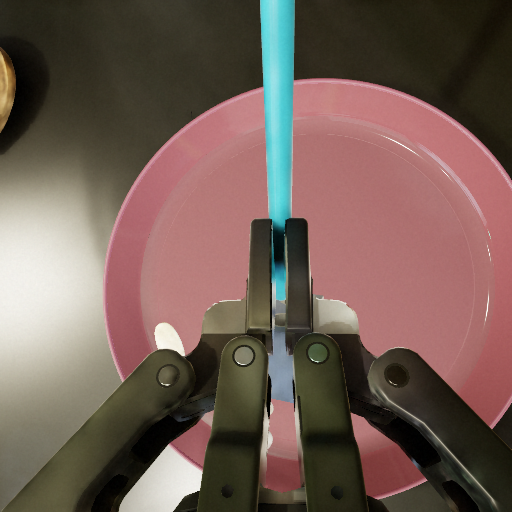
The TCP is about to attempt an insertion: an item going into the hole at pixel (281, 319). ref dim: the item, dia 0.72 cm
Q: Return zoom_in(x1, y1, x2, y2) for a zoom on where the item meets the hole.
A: zoom_in(230, 210, 370, 350)
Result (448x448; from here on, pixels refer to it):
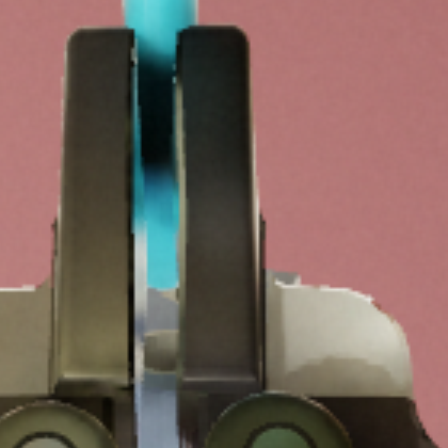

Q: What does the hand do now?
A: Swing the item's tail end 22 deg to the far side, pivoting on its leading end. Shift the item 6 mm to the near side. Then slide it straight in.
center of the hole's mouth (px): (165, 351)
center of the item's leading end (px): (163, 269)
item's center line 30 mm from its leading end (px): (161, 97)
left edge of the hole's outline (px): (132, 352)
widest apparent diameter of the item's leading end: 60 px
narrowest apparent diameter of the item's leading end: 48 px
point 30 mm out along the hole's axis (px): (162, 122)
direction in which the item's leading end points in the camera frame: [0.05, 0.67, 0.74]
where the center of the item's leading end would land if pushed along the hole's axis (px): (164, 322)
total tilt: 22 deg
